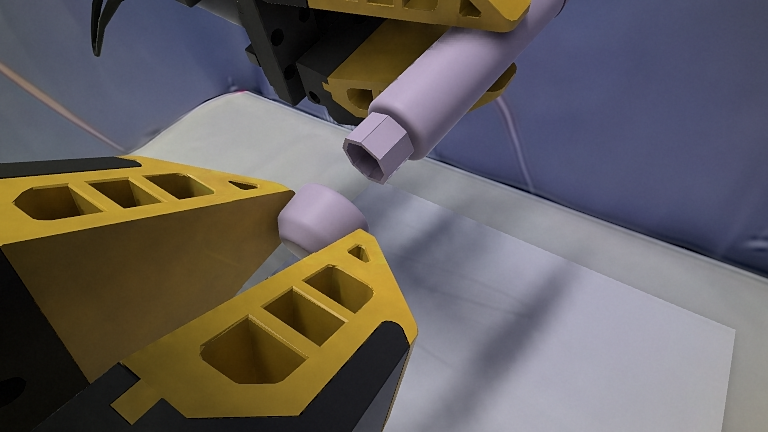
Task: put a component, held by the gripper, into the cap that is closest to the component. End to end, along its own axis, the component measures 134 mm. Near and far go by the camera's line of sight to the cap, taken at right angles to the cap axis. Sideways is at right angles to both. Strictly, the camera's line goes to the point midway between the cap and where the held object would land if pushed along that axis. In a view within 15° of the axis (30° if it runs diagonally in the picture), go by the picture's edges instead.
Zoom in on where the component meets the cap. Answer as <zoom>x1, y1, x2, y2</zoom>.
<zoom>220, 10, 490, 280</zoom>
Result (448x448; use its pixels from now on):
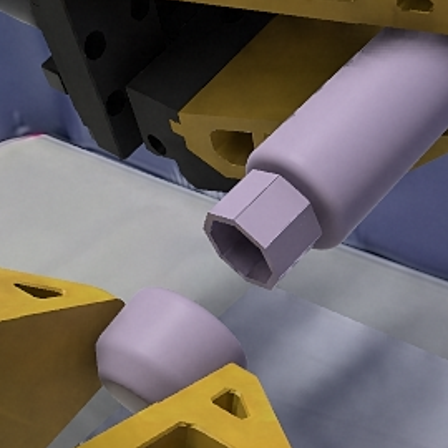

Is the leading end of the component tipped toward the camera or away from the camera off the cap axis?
Away

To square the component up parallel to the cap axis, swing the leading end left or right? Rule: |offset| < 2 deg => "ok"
Right

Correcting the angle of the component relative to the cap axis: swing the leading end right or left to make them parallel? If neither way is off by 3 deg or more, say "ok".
Right
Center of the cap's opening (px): (195, 328)

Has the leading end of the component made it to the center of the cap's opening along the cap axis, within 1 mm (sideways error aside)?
No

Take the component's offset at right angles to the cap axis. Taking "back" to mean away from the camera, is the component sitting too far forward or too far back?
too far forward

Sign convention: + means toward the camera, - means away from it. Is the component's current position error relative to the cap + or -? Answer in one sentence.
The error is +.
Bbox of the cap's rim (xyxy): [148, 289, 243, 365]
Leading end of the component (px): (240, 252)
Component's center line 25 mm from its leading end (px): (332, 159)
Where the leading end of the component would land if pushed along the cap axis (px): (188, 318)
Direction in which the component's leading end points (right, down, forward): [-0.64, 0.70, -0.32]
